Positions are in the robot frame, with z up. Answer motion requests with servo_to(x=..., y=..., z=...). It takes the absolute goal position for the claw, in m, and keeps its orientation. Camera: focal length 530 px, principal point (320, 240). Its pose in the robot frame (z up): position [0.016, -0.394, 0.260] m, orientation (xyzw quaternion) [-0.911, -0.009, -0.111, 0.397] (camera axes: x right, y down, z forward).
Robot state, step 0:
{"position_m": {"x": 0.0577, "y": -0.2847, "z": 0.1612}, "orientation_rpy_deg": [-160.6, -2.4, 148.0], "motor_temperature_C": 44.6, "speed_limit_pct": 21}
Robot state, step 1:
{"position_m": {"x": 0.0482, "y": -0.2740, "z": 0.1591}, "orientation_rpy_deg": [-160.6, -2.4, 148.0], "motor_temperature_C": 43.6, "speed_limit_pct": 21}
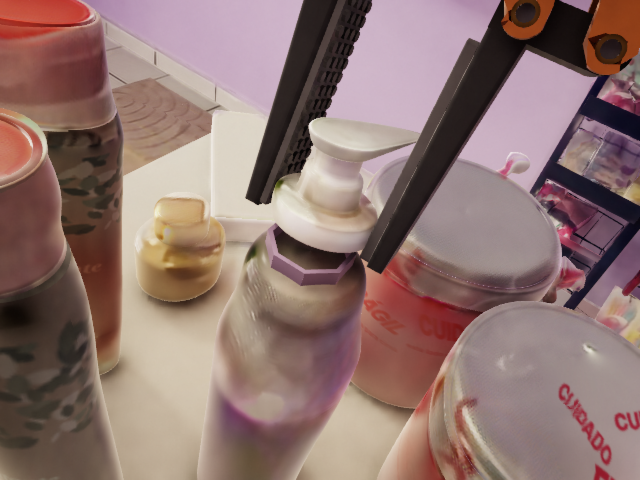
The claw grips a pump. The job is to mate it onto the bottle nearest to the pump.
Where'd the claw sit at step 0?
{"x": 0.0577, "y": -0.2847, "z": 0.1612}
